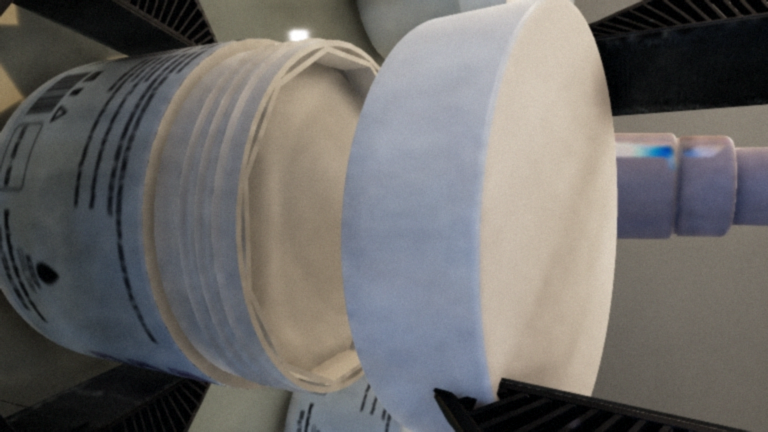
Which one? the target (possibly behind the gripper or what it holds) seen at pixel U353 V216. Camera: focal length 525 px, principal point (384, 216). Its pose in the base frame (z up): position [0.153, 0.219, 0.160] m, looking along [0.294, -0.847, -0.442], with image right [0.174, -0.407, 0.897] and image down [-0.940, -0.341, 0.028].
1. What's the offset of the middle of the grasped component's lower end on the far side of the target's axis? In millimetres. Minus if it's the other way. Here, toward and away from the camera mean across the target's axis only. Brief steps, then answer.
Leading end at (466, 226), target at (353, 216)
Gap along the axis ≈ 32.3 mm
Pushed straight on, it lands at (355, 222)
Its miss has a component of 2.5 px farther from the camera
Scale that way ≈ 1.75 px/mm
Offset = 2.5 / 1.75 = 1.4 mm
=> 1.4
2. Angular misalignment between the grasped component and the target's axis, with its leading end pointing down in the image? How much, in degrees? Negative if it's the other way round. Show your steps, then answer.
Leading end at (466, 226)
20 mm back along its center line: (545, 230)
If it were straight, that would be at (548, 229)
The difference has a component of 0.5 px down in the image
At about 4.25 px/mm, that's 0.5 / 4.25 = 0.1 mm
Its back end leans asin(0.1 / 20) = 0° that way
=> 0
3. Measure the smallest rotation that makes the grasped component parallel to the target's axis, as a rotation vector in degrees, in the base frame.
[8, 3, 0]
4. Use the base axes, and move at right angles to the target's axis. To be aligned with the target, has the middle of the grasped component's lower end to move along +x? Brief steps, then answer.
Move down in the image ≈ -1.5 mm, along [-0.95, -0.32, 0.00]
Move farther from the camera ≈ -1.4 mm, along [0.32, -0.95, 0.00]
x: -1.5 × -0.95 + -1.4 × 0.32 = 1.0 mm
=> Yes
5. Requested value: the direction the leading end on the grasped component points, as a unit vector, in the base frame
[0.05, -0.14, -0.99]
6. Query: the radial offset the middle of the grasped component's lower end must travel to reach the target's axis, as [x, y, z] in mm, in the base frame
[0.9, 1.8, 0.0]
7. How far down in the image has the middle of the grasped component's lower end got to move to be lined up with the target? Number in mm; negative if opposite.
-1.5
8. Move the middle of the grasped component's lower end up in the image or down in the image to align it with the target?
Up
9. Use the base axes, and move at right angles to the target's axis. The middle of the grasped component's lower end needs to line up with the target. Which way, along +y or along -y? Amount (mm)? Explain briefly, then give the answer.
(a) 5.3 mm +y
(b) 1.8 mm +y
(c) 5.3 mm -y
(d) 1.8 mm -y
Move down in the image ≈ -1.5 mm, along [-0.95, -0.32, 0.00]
Move farther from the camera ≈ -1.4 mm, along [0.32, -0.95, 0.00]
y: -1.5 × -0.32 + -1.4 × -0.95 = 1.8 mm
=> b
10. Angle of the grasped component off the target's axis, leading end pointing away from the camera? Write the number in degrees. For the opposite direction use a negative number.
8
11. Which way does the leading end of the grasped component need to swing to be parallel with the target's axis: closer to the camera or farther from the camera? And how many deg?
Closer, 8°
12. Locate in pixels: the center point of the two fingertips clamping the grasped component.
(433, 223)
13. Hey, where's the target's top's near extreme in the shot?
(234, 211)
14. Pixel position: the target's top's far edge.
(418, 219)
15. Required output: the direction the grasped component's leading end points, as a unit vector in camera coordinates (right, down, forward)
[-0.82, -0.03, 0.57]
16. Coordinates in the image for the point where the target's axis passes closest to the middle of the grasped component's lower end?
(465, 220)
